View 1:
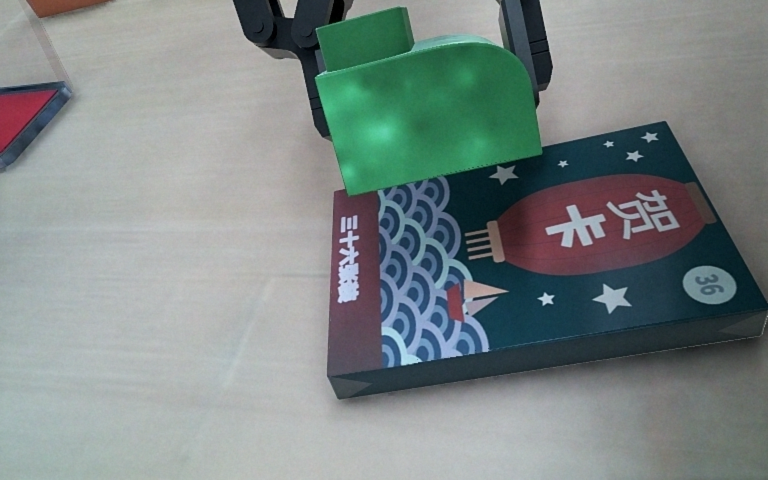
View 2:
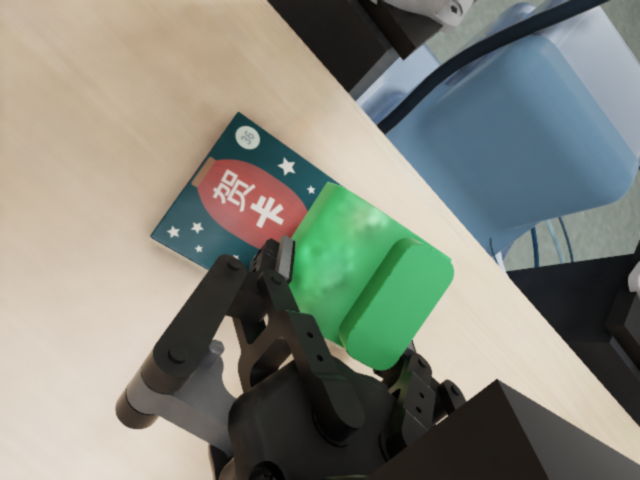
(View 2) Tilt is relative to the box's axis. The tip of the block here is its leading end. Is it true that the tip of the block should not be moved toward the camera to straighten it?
No
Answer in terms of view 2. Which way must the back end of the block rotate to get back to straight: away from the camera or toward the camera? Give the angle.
Away from the camera, 22.0°
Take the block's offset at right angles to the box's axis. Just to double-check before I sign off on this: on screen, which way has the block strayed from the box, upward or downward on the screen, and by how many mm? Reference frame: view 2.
Downward, 23.6 mm
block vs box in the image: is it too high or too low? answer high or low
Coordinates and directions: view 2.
low
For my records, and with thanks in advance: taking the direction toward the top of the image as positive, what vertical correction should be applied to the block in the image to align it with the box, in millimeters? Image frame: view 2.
+23.6 mm
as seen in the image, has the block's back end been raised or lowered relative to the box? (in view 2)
it's been lowered.
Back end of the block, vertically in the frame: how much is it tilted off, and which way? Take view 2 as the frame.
16.4°, down
